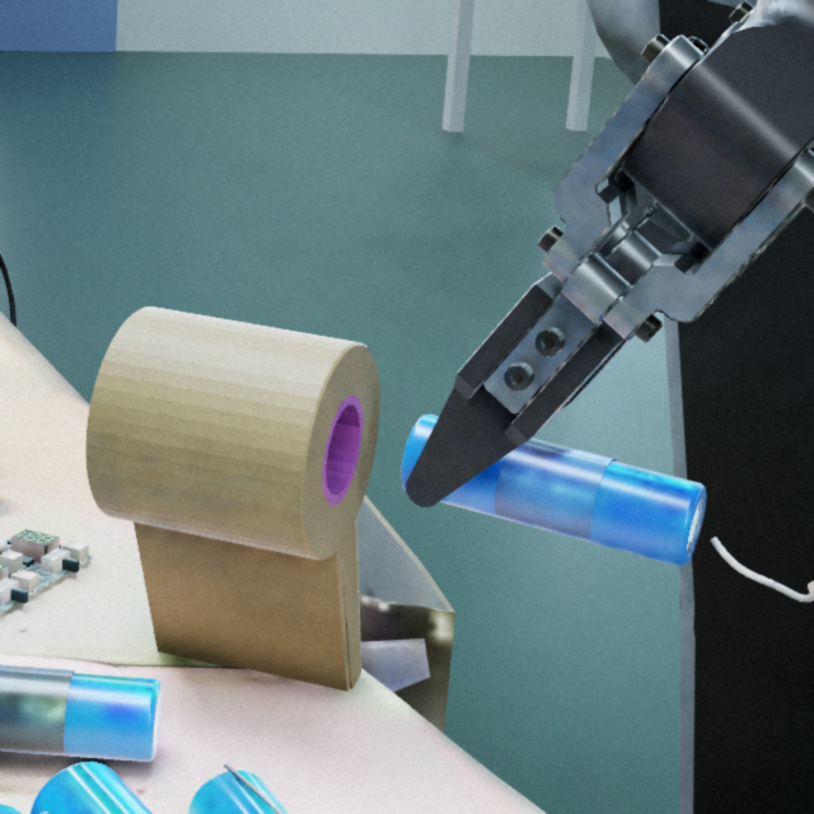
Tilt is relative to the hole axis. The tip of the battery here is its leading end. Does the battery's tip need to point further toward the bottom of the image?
Yes
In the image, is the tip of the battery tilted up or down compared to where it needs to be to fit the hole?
up
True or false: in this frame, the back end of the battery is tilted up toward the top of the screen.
False
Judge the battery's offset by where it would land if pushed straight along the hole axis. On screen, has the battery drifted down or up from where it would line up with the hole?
Up
